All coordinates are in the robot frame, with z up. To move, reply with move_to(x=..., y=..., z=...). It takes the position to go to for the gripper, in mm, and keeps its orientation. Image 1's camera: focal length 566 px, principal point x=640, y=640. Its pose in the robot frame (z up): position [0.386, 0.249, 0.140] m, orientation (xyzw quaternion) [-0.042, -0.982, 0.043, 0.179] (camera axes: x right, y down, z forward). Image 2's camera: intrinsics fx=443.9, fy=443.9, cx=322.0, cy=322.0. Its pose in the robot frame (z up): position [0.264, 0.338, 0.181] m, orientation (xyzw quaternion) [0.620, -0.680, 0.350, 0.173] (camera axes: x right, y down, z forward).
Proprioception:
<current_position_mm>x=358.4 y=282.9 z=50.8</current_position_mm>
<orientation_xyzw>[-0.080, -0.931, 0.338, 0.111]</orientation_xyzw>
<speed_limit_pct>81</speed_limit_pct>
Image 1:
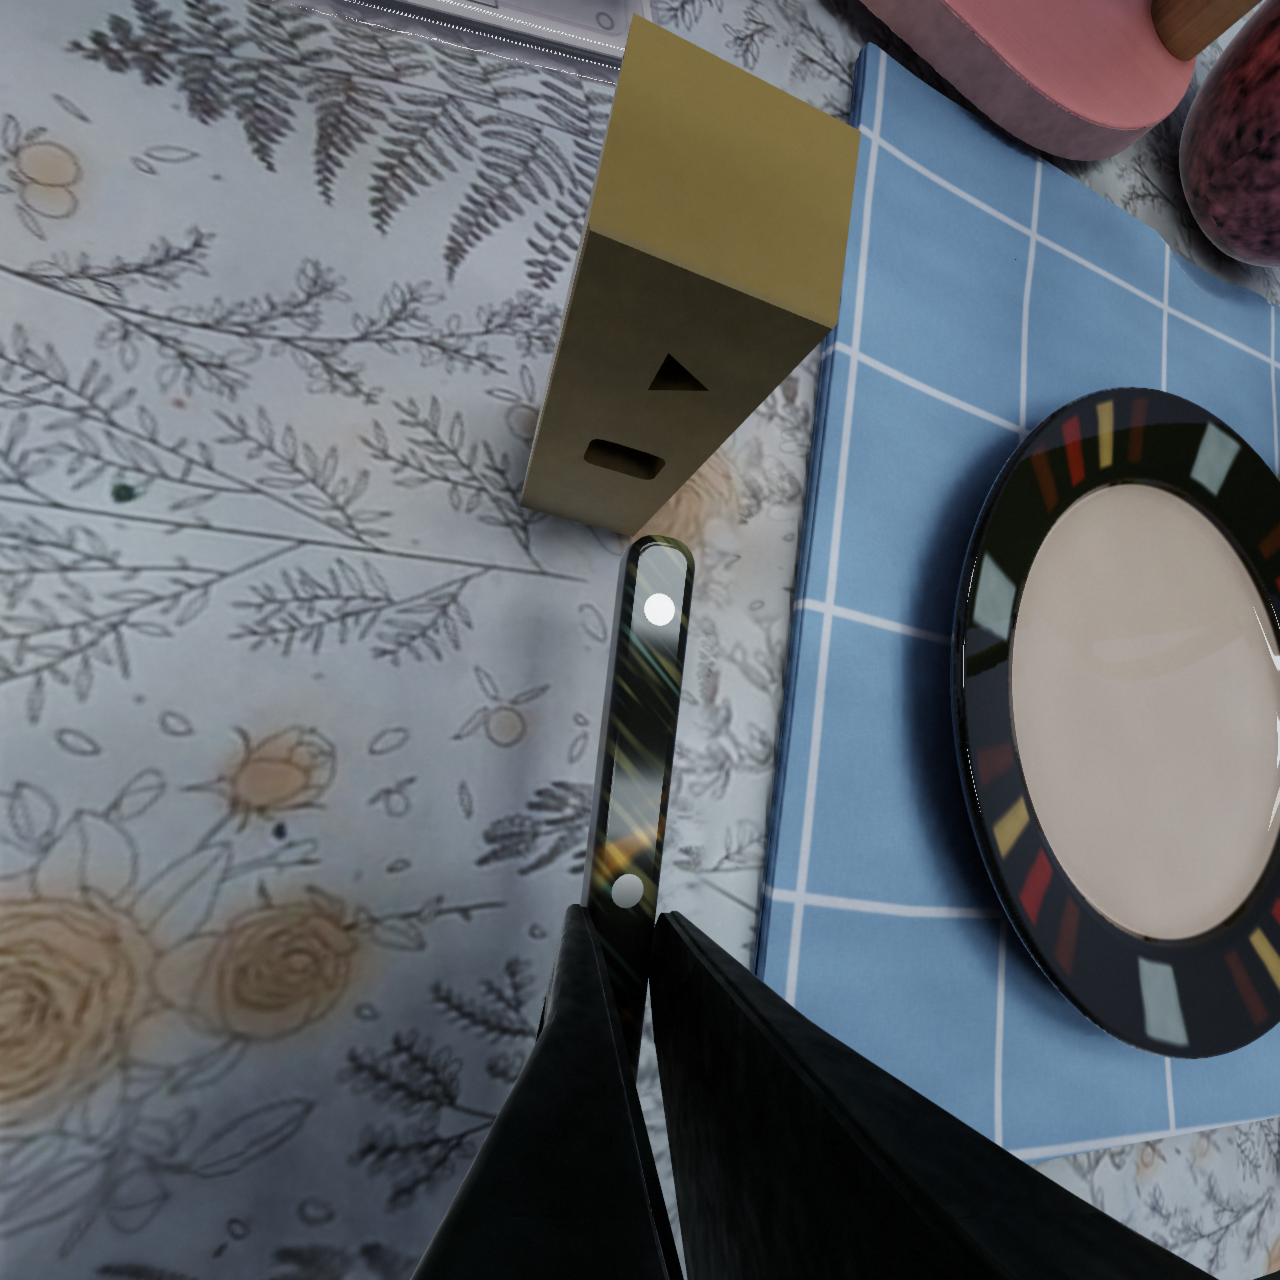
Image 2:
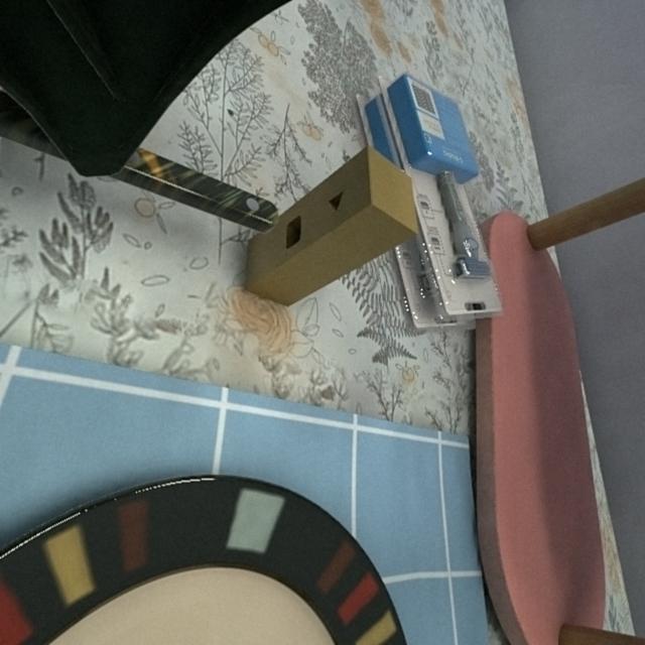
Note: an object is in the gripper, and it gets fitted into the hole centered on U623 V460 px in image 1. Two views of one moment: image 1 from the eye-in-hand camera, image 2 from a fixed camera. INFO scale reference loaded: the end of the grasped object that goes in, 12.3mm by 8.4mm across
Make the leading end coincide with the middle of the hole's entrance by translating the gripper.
move_to(x=360.2, y=264.9, z=41.6)
